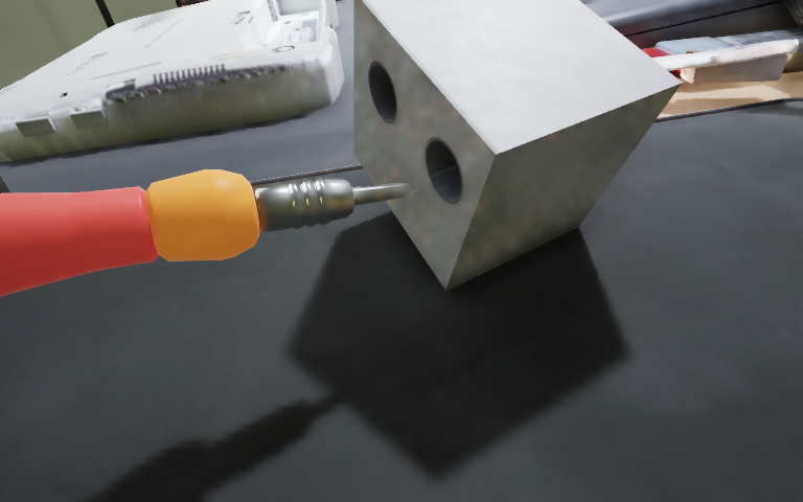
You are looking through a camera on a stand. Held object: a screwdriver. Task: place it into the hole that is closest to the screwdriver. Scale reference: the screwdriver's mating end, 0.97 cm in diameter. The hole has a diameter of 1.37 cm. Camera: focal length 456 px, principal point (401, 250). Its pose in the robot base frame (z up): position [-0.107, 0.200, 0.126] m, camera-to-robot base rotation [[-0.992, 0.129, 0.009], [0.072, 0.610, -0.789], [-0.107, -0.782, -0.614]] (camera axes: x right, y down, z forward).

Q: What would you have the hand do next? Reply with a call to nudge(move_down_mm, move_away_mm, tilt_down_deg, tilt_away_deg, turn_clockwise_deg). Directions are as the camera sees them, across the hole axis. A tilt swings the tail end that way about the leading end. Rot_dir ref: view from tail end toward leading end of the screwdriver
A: nudge(-1.4, -3.0, 12, 3, 0)

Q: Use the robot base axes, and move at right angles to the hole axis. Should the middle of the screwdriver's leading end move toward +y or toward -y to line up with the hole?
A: +y

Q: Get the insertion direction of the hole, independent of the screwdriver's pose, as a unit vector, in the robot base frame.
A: [-0.90, -0.43, 0.00]

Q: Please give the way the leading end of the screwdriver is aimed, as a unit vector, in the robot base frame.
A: [-0.91, -0.35, -0.20]
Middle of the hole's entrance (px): (443, 171)
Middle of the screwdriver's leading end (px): (417, 188)
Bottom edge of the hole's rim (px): (453, 200)
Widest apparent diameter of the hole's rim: 64 px
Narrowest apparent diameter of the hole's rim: 30 px
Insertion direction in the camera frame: [0.87, -0.38, 0.33]
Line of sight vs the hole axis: 62°
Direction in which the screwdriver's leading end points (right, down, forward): [0.90, -0.17, 0.39]
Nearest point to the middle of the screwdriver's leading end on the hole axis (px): (420, 179)
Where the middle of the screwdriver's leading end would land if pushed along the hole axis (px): (439, 179)
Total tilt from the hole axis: 12°
